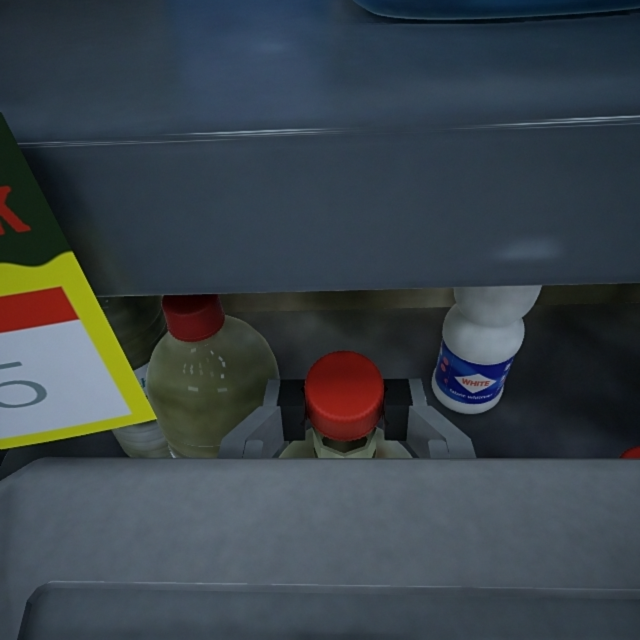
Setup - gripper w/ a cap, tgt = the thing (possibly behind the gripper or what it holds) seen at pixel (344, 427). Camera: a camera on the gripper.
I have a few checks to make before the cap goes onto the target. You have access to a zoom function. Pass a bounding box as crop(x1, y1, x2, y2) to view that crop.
crop(300, 340, 450, 490)
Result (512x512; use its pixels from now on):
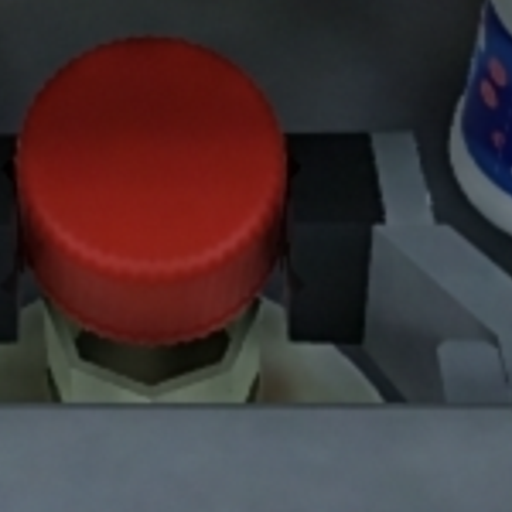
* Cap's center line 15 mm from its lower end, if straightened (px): (149, 137)
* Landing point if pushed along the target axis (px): (151, 251)
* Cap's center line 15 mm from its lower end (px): (150, 163)
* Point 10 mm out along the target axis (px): (152, 250)

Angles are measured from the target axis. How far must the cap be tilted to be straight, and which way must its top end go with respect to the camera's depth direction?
13 degrees, top end away from the camera
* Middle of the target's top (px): (153, 299)
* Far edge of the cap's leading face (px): (149, 98)

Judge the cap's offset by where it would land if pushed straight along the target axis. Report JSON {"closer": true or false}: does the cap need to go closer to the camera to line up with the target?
{"closer": true}
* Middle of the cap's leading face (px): (151, 217)
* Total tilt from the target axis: 13°
